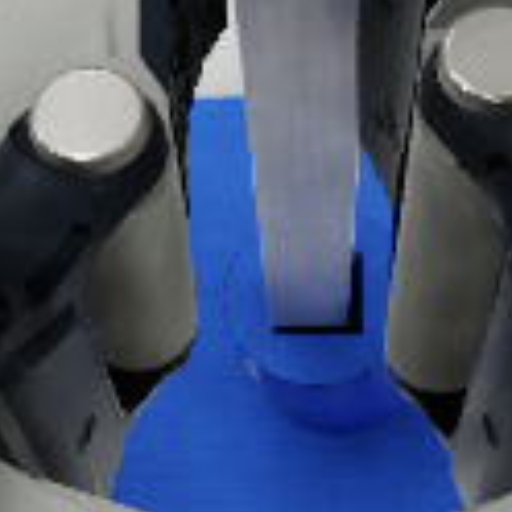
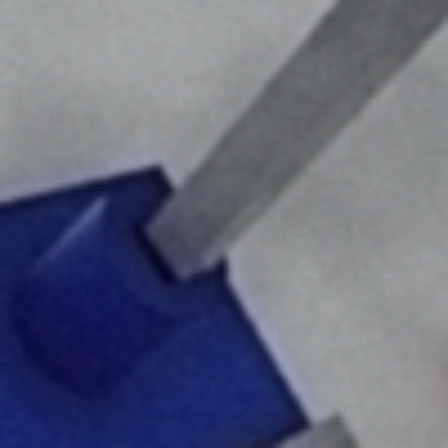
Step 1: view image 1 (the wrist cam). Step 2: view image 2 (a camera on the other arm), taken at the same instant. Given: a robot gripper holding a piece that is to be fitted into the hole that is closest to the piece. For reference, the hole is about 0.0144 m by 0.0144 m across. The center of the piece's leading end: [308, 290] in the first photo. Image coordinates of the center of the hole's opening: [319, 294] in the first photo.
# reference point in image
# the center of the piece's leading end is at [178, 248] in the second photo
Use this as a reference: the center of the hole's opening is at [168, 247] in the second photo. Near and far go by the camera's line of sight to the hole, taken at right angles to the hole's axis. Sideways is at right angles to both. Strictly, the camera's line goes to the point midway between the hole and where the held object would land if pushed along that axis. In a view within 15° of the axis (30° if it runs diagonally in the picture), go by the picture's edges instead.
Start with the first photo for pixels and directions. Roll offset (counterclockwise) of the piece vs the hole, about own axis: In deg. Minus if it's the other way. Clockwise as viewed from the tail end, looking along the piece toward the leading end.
2

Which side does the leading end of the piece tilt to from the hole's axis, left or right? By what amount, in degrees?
left, 5°

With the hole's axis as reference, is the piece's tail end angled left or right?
right

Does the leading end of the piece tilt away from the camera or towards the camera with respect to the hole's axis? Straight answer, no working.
away
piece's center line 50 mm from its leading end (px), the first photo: [306, 188]
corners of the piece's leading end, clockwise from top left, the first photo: [269, 255], [345, 254], [347, 325], [269, 326]
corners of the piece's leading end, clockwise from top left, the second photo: [141, 230], [178, 217], [214, 266], [179, 280]
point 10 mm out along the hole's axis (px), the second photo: [195, 223]
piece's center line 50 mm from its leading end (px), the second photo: [323, 86]
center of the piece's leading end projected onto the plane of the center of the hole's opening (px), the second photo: [172, 253]
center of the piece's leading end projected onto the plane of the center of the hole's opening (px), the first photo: [309, 294]
